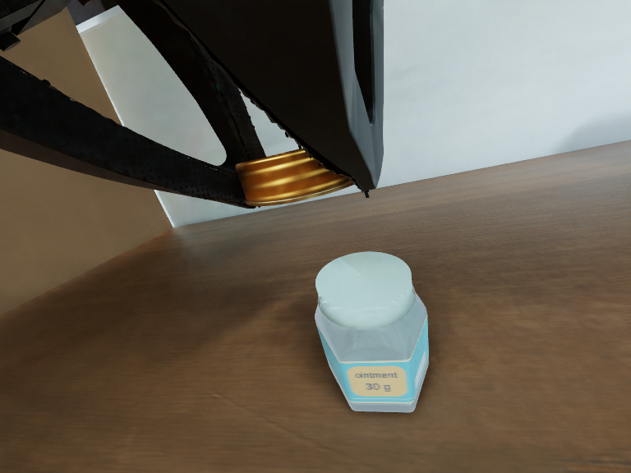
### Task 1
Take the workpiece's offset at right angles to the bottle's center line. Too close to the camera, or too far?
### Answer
Too far.

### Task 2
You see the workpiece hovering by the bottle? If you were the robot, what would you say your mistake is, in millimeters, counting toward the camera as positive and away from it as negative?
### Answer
-3.9 mm

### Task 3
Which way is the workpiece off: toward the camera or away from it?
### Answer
Away from the camera, 3.9 mm.

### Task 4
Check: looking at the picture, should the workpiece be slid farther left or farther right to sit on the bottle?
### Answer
Farther right
